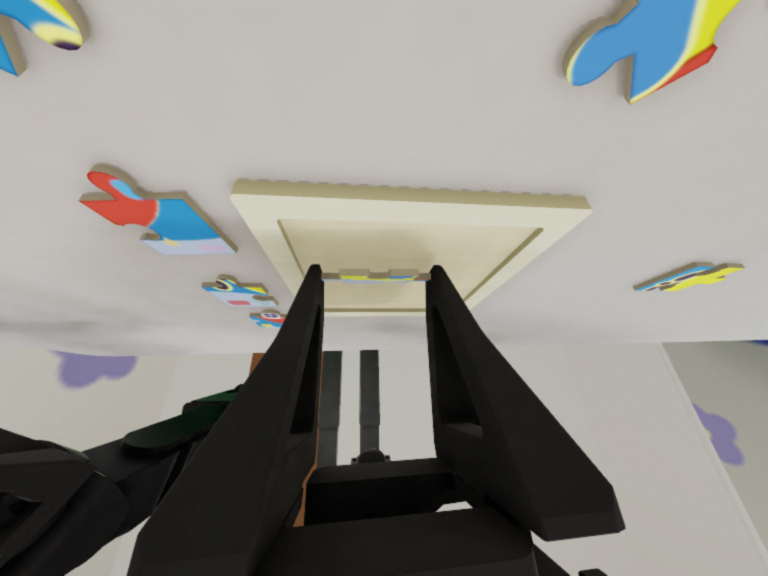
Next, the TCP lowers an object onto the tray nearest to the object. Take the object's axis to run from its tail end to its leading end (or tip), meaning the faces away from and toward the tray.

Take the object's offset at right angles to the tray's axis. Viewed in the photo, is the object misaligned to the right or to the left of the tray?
Left
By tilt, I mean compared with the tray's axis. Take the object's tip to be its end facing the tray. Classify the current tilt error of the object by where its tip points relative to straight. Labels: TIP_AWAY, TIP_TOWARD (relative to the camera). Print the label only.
TIP_TOWARD
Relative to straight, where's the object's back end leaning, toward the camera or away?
It's leaning away from the camera.
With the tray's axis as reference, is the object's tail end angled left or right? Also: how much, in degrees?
Left, 1.8 degrees
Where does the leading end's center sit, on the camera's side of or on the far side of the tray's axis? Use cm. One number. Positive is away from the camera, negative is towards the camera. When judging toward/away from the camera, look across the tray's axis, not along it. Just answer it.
-1.53
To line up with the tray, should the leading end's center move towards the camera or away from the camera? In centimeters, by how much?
Away, 1.53 cm
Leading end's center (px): (376, 274)
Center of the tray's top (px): (397, 278)
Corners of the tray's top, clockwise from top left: (275, 210), (545, 221), (453, 308), (319, 308)
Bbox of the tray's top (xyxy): [275, 210, 545, 308]
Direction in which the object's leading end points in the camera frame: [-0.01, -1.00, 0.08]
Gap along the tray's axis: 0.54 cm
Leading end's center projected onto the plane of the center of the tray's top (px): (376, 263)
